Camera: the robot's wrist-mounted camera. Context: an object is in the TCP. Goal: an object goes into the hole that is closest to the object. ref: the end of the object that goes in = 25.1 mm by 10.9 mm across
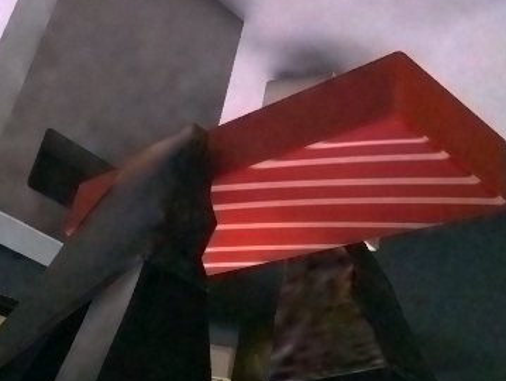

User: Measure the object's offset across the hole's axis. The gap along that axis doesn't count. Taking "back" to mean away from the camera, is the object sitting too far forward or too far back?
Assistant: too far back
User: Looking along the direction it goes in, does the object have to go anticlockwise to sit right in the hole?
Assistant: Yes
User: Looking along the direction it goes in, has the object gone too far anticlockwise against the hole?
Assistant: No
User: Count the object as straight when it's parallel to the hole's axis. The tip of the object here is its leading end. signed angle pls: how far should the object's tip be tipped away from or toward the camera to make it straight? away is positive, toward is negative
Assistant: -2°
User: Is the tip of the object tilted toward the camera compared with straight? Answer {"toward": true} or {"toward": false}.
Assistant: {"toward": false}
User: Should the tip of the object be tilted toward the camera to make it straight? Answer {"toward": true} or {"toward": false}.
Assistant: {"toward": true}
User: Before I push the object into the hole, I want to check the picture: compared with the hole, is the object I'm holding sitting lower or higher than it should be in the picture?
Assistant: lower
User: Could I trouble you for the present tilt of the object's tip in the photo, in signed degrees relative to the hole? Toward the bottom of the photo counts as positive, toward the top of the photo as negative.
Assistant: +8°
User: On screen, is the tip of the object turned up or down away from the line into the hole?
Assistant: down
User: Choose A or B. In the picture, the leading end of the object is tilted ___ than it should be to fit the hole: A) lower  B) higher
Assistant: A
